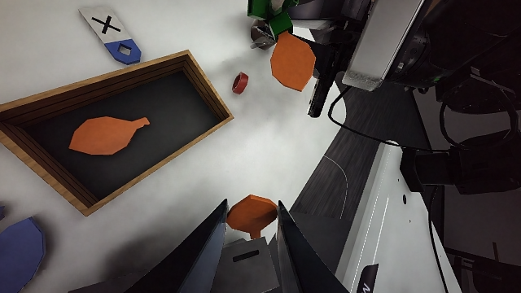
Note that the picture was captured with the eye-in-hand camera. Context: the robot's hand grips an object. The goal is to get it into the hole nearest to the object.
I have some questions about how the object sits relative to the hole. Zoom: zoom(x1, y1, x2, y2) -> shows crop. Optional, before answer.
zoom(190, 173, 310, 293)
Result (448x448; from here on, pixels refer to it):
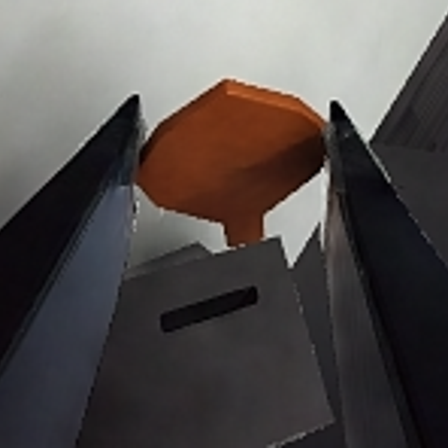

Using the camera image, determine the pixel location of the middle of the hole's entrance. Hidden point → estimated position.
(210, 308)

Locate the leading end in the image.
(245, 237)

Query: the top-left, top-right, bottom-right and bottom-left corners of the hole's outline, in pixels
(159, 314), (255, 284), (259, 302), (162, 334)

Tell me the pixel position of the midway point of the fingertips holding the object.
(236, 121)

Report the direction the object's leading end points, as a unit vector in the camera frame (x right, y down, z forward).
[0.03, 0.75, 0.66]

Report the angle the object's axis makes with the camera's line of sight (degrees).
19°

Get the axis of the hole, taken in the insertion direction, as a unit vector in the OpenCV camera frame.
[-0.24, 0.72, 0.66]

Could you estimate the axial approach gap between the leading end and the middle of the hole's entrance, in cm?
2.91 cm

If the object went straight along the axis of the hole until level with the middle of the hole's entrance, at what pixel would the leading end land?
(219, 279)

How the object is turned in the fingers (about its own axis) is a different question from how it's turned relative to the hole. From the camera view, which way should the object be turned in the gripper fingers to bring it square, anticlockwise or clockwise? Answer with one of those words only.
clockwise

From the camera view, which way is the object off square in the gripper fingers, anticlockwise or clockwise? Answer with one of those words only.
anticlockwise

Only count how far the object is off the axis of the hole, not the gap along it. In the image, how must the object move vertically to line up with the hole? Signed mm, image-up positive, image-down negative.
-6.0 mm

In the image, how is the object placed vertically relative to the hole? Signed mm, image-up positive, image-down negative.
+6.0 mm

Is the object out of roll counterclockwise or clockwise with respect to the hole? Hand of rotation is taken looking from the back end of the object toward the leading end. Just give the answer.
Clockwise

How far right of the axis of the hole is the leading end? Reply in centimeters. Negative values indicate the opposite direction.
0.16

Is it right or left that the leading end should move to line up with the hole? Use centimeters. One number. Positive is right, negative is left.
-0.16

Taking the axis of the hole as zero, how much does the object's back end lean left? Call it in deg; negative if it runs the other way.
15

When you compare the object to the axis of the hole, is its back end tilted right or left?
Left

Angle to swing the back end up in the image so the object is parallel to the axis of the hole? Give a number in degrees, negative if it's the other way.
-1
